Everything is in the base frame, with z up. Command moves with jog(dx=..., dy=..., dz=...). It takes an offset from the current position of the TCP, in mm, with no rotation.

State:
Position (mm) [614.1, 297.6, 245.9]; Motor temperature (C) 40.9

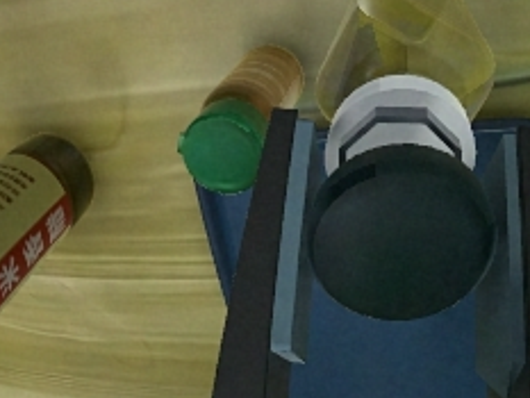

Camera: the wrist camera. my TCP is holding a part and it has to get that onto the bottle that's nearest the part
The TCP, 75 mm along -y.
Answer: jog(dx=0.0, dy=-75.0, dz=0.0)

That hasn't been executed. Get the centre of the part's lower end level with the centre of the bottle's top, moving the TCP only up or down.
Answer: jog(dx=0.0, dy=0.0, dz=-20.5)
